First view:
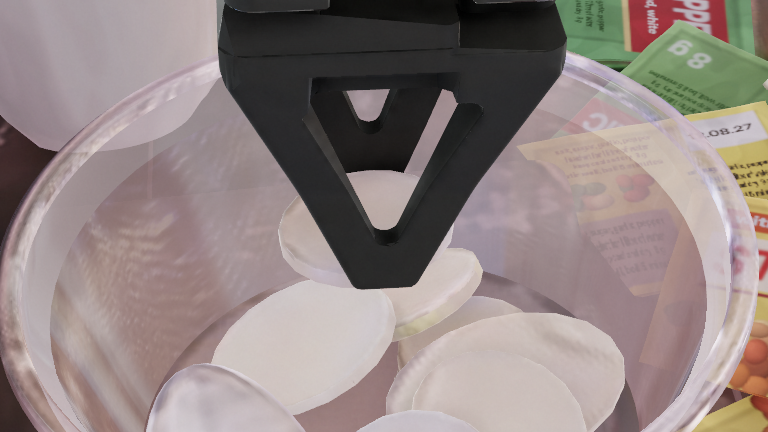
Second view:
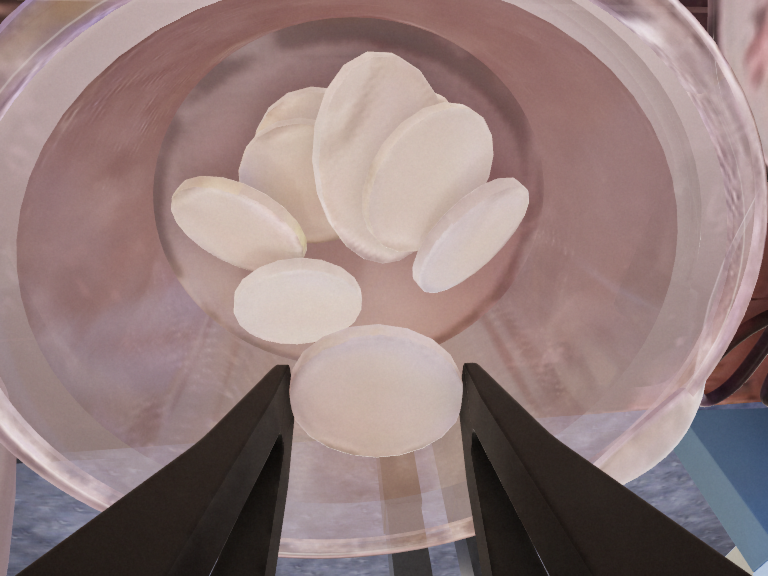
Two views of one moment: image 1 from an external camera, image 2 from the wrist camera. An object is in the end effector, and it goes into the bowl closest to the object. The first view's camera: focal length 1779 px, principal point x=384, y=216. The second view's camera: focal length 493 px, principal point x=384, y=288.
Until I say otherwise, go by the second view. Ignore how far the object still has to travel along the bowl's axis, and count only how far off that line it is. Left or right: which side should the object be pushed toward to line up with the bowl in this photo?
left
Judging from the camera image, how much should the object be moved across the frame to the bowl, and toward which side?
0.6 mm toward the left
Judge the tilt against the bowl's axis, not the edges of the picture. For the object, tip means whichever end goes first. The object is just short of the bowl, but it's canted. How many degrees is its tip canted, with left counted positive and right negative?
-3°
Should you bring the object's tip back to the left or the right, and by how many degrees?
The left, 3°
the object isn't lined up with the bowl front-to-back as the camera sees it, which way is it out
back, away from the camera
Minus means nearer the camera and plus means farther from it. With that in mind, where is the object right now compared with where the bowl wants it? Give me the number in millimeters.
+1.5 mm
